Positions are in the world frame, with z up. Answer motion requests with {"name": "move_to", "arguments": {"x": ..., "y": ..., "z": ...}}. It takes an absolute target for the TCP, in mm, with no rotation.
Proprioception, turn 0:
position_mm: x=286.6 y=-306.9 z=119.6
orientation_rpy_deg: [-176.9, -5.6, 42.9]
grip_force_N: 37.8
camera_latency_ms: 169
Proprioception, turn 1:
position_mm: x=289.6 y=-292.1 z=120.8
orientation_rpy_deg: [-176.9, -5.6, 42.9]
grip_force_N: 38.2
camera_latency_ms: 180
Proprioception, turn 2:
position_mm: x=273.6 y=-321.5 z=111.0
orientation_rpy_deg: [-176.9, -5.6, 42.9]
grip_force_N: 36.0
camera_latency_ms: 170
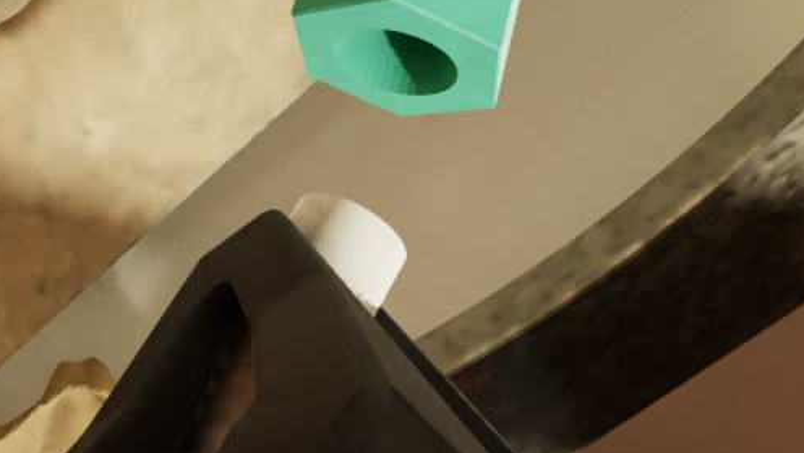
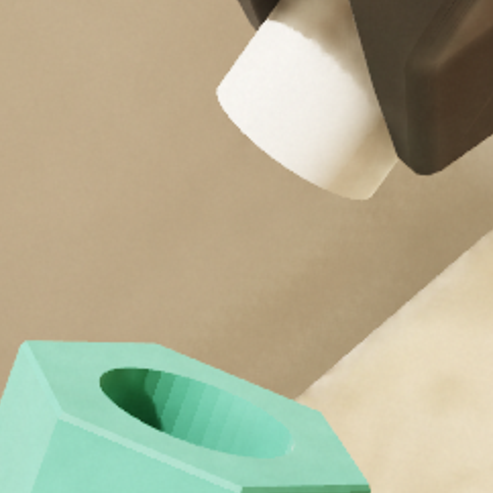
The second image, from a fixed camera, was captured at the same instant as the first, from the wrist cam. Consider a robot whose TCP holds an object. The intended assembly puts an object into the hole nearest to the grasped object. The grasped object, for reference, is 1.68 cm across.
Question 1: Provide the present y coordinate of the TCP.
-321.5 mm
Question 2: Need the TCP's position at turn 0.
x=286.6 y=-306.9 z=119.6
